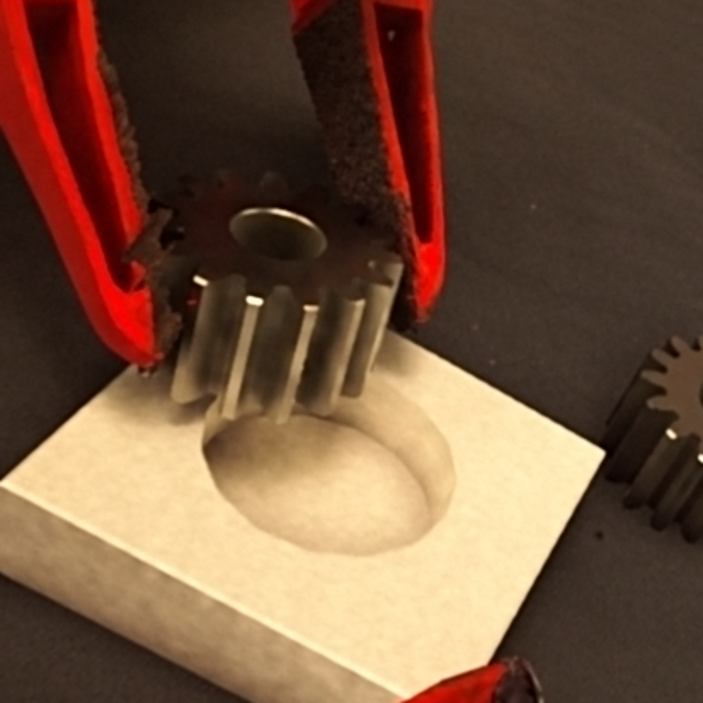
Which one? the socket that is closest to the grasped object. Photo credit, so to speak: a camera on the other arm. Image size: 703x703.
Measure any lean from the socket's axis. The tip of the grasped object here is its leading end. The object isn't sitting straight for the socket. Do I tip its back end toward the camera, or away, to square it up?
Toward
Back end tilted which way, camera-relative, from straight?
Away from the camera.
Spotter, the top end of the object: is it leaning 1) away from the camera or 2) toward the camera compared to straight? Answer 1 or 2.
1
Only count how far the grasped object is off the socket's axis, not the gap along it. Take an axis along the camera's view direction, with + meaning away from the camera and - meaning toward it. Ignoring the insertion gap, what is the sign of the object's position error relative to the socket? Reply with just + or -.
+
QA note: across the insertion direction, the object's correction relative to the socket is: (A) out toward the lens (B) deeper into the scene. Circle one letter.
A
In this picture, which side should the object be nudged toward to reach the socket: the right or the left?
It should be nudged toward the right.
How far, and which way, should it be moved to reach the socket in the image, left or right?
20.2 mm right
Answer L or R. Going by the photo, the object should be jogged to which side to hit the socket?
R
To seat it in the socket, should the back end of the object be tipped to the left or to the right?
right
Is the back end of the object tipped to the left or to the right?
left
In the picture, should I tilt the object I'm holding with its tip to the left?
Yes
